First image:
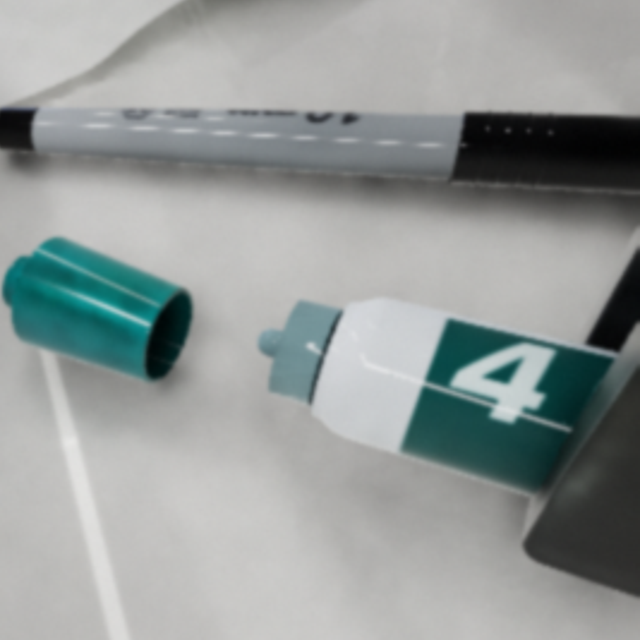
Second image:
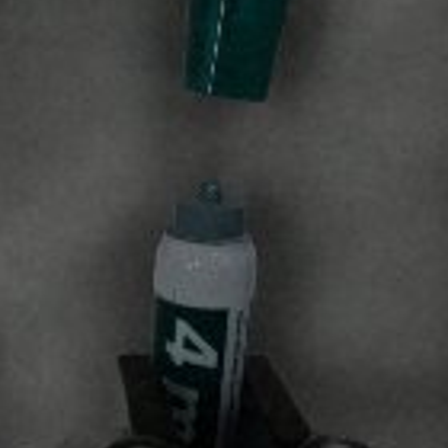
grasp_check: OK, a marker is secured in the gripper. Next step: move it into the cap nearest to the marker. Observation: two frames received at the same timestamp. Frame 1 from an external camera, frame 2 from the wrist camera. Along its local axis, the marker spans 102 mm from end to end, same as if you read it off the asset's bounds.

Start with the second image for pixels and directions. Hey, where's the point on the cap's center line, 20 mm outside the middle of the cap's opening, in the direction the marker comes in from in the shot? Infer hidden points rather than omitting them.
[206, 205]
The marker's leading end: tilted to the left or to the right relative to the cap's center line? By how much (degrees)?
left, 5°
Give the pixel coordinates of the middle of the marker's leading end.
[211, 179]
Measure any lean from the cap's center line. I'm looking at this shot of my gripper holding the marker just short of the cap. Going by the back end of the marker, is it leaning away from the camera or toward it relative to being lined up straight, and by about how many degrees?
Away from the camera, 2°
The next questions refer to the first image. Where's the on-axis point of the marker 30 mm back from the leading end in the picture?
[518, 411]
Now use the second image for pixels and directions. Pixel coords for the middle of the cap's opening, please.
[224, 94]
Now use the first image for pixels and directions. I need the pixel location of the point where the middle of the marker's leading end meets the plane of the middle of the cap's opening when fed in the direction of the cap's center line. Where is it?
[162, 306]
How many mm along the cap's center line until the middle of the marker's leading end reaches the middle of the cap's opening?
14 mm
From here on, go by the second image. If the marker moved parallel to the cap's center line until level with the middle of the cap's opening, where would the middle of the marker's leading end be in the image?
[224, 97]
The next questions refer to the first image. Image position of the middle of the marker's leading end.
[257, 339]
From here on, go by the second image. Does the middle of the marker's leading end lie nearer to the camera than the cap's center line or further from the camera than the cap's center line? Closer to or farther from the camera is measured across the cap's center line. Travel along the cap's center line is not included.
nearer
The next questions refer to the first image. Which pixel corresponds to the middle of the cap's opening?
[168, 336]
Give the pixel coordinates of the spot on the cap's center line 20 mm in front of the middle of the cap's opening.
[301, 384]
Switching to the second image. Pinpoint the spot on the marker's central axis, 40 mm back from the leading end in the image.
[195, 395]
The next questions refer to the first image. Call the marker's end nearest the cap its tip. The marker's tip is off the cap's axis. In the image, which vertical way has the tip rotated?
Down
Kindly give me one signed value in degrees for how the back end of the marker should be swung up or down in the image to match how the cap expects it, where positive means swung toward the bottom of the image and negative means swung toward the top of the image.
+4°
